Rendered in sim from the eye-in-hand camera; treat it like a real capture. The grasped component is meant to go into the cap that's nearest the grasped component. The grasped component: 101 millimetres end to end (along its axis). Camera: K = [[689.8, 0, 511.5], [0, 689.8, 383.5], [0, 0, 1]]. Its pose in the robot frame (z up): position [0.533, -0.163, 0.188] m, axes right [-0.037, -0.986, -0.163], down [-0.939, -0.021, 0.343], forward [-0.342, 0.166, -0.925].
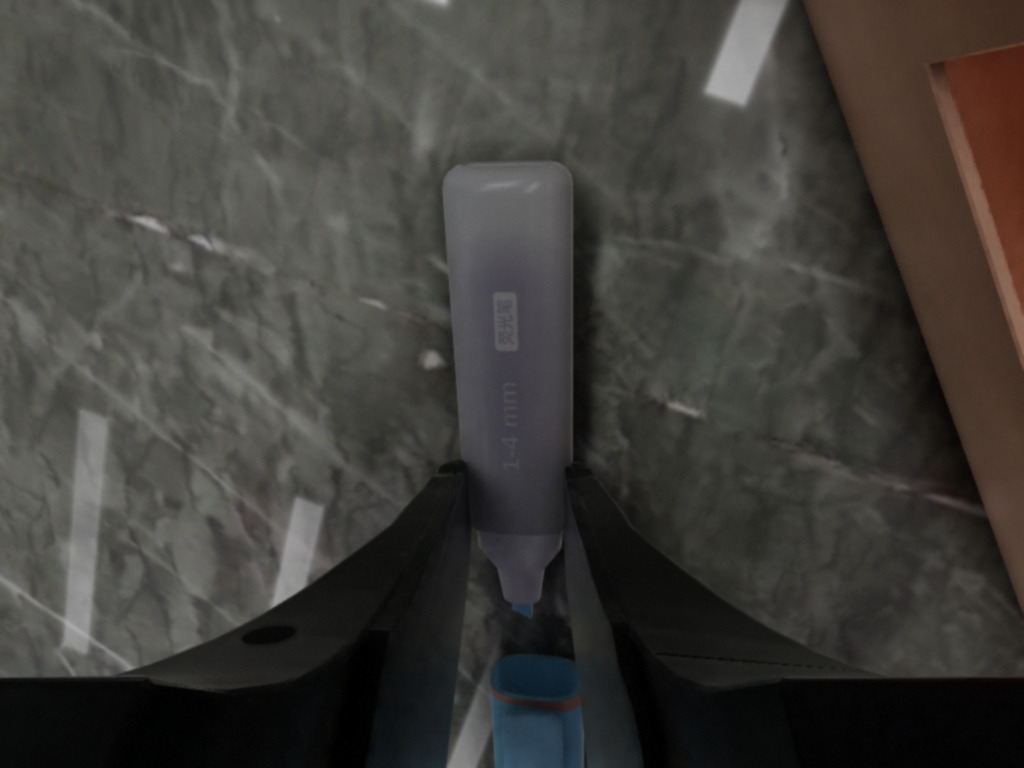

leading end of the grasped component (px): (526, 615)
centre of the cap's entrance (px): (536, 676)
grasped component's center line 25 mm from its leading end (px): (523, 526)
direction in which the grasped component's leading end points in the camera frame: [0.03, 0.92, 0.39]
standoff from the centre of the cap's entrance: 21 mm
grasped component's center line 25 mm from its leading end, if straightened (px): (523, 522)
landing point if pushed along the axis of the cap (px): (529, 686)
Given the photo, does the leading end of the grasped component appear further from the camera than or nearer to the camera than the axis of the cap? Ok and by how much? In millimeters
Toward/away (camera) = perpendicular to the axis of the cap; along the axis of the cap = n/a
3 mm nearer
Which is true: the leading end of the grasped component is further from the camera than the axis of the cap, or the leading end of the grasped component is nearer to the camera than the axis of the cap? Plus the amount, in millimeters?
3 mm nearer
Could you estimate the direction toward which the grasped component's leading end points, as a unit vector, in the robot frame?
[-1.00, 0.01, -0.06]
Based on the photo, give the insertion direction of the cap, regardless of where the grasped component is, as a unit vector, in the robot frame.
[-1.00, 0.00, 0.00]
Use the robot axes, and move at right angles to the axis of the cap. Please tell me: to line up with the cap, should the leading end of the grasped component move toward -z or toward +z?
-z
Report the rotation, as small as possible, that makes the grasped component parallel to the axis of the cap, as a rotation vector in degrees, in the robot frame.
[0, 3, 1]
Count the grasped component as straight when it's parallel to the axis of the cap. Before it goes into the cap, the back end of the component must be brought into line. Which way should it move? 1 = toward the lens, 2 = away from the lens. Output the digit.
2
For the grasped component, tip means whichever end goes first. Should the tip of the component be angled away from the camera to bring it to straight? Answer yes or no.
no
